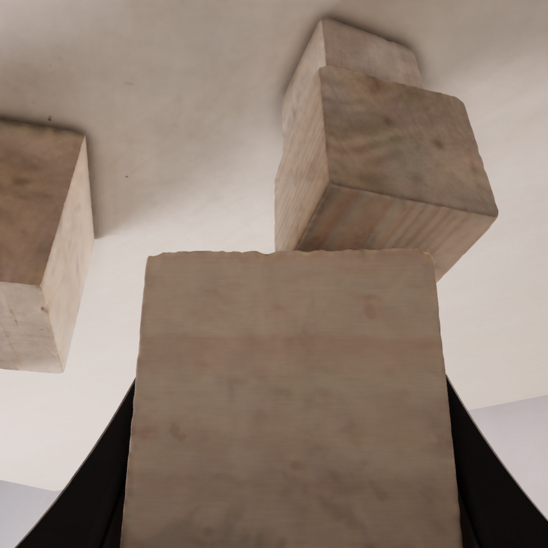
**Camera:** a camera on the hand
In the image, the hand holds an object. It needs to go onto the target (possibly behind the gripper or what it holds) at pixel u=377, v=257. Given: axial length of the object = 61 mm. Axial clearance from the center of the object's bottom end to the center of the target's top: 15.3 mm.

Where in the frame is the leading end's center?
(288, 290)

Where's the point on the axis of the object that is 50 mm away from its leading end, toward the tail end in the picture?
(290, 496)

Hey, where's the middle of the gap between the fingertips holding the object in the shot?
(289, 402)

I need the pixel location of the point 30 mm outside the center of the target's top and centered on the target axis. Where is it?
(391, 352)

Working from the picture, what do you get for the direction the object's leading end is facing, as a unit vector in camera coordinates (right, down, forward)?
[0.00, -0.95, 0.32]

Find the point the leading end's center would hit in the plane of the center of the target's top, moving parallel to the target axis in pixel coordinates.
(287, 244)

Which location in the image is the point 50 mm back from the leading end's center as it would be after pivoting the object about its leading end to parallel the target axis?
(293, 492)

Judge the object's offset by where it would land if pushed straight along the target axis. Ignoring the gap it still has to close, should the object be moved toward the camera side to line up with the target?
No

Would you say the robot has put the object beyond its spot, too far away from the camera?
No

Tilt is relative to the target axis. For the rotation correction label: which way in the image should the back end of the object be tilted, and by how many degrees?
Right, 3°

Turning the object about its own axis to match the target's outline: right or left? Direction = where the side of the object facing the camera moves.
right

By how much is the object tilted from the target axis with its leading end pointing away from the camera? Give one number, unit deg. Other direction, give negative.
-15
